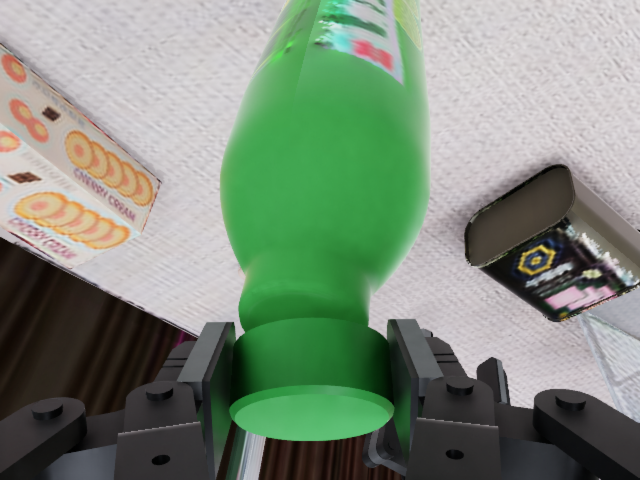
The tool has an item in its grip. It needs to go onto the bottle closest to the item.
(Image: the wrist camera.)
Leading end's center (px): [311, 352]
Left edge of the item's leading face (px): [232, 350]
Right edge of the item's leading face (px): [388, 353]
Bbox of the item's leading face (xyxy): [233, 317, 389, 379]
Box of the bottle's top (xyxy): [237, 286, 365, 360]
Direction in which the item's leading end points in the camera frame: [-0.01, -0.84, 0.55]
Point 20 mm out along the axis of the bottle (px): [289, 397]
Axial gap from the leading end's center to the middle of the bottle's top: 4.5 mm
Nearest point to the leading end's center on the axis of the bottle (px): [299, 341]
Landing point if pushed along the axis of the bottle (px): [313, 337]
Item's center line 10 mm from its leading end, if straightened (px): [306, 386]
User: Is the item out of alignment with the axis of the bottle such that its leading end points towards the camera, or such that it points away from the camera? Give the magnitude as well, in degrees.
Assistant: 8° towards
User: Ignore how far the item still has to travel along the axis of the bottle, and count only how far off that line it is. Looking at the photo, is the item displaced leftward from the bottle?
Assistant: No
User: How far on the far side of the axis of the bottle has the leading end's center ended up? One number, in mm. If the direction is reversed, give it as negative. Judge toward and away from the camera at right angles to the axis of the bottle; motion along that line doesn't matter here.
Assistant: 4.1
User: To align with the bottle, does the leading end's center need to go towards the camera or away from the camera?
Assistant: Towards
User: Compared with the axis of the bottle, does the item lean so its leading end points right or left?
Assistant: Left
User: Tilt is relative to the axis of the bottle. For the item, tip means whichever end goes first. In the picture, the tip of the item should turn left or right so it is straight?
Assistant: right
